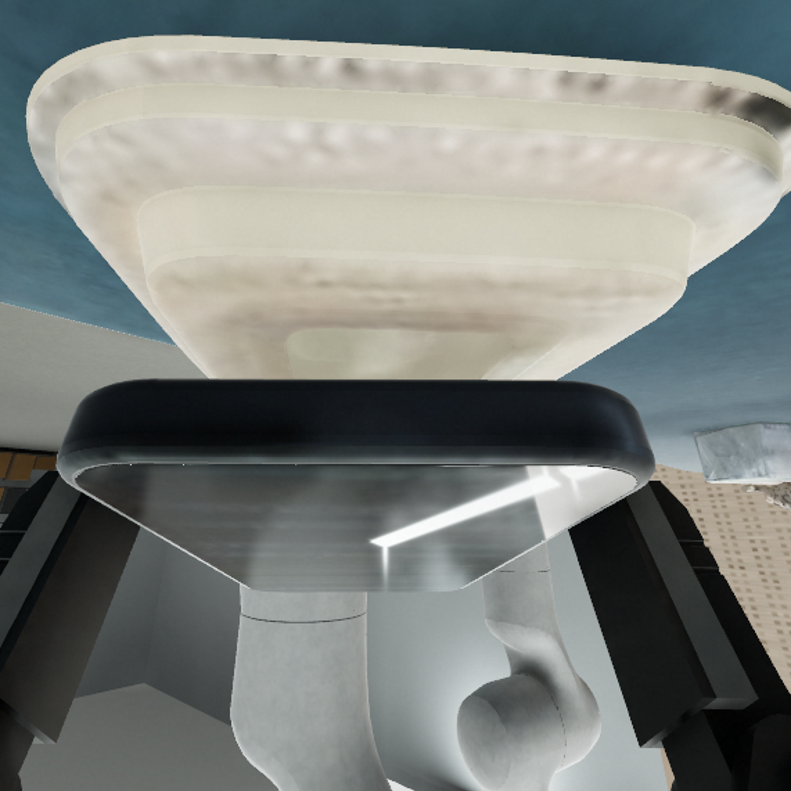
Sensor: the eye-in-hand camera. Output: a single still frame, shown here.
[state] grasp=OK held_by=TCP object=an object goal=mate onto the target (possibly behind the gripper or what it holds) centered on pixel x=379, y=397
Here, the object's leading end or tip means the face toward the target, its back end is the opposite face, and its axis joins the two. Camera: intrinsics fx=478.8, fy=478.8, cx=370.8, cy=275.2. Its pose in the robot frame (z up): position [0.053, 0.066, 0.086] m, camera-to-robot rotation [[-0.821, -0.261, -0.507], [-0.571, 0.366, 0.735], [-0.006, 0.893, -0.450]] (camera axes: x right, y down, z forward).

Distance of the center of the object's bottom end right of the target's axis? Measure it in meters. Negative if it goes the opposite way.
-0.0062

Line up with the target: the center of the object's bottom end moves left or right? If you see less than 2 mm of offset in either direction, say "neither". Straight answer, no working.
Right

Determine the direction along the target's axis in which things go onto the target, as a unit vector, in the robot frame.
[0.00, 0.00, -1.00]

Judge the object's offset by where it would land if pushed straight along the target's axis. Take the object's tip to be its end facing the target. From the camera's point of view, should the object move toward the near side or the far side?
Toward the near side.

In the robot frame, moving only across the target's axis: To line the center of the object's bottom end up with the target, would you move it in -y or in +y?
-y

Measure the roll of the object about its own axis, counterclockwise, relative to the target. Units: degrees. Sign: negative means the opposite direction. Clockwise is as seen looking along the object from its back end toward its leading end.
3

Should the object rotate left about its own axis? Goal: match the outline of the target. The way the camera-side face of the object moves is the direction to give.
No

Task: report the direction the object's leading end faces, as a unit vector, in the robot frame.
[-0.11, 0.16, -0.98]

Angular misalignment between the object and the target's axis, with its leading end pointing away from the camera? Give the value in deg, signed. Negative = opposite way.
11

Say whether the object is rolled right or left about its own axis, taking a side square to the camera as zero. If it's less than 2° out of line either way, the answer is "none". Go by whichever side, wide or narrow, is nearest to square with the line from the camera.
none
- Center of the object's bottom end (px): [356, 516]
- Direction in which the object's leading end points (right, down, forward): [0.00, -0.79, 0.62]
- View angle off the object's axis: 79°

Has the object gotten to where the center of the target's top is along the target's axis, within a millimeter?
No
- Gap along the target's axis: 0.0314 m
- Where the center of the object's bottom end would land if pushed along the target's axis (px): [358, 400]
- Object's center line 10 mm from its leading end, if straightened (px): [355, 558]
